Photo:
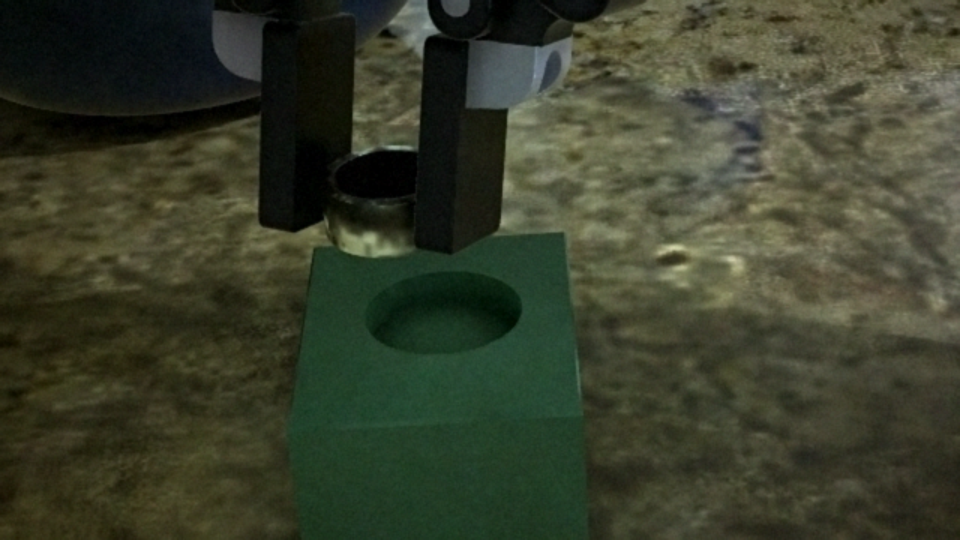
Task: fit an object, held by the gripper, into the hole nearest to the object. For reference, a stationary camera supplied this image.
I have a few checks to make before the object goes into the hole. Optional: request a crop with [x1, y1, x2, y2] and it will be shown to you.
[190, 70, 610, 490]
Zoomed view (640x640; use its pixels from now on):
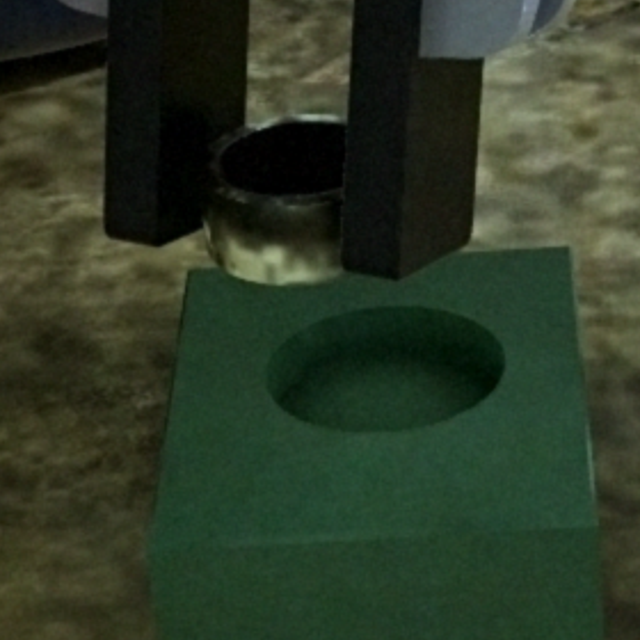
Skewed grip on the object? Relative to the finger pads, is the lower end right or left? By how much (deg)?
0°
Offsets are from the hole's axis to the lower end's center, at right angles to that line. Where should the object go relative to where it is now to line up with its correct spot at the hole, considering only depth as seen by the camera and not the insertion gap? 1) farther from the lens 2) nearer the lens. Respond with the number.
1
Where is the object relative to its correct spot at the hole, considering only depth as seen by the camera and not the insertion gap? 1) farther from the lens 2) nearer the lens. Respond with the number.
2
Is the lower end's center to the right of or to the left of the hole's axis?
left
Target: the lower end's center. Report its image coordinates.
[305, 238]
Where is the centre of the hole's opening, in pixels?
[385, 367]
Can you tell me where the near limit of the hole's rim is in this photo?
[392, 431]
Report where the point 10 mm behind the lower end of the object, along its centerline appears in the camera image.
[298, 164]
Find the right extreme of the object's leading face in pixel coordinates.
[405, 230]
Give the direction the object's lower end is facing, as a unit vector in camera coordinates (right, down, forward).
[0.06, 0.87, 0.49]
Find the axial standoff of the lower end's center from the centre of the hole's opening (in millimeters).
20.0
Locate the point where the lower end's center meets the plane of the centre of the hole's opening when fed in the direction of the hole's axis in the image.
[320, 380]
